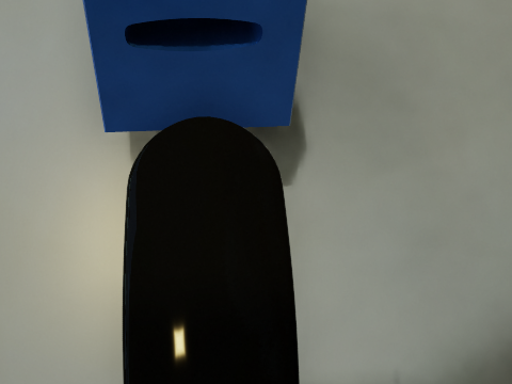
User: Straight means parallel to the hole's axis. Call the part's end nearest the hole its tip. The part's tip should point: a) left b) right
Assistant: a
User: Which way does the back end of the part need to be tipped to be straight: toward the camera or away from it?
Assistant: The back end needs to be tipped toward the camera.
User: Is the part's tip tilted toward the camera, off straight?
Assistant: Yes.
